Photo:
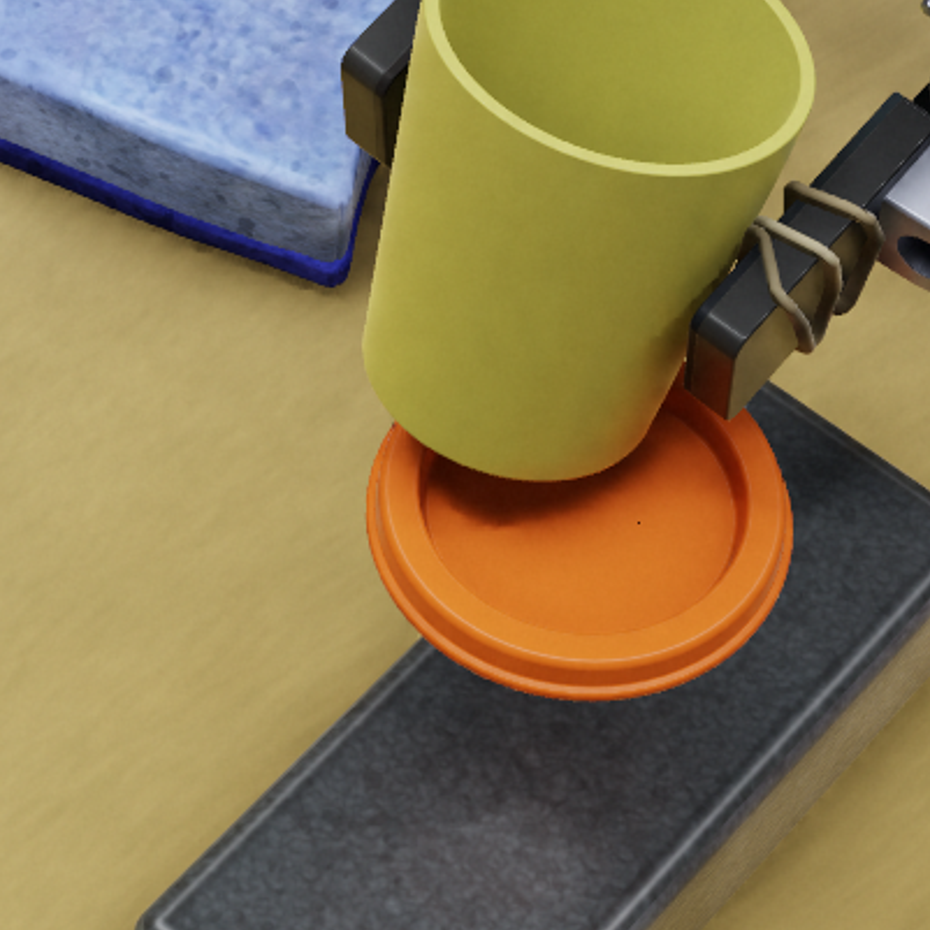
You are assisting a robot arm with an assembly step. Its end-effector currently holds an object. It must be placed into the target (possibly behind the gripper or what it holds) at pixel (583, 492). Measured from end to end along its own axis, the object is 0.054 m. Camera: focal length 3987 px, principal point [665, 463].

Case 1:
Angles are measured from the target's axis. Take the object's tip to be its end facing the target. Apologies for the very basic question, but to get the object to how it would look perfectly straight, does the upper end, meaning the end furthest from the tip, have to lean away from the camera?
No
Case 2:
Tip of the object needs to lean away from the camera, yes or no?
Yes
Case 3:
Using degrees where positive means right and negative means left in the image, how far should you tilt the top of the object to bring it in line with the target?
-7.5°
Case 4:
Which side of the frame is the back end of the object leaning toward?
Right
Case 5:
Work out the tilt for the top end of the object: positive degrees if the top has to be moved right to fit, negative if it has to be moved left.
-7.5°
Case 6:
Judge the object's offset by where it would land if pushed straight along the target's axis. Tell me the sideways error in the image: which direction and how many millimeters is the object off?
Left, 11.1 mm
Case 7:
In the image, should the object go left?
No
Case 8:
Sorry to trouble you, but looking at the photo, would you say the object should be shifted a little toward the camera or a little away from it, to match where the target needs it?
toward
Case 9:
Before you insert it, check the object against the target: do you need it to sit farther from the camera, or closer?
Closer
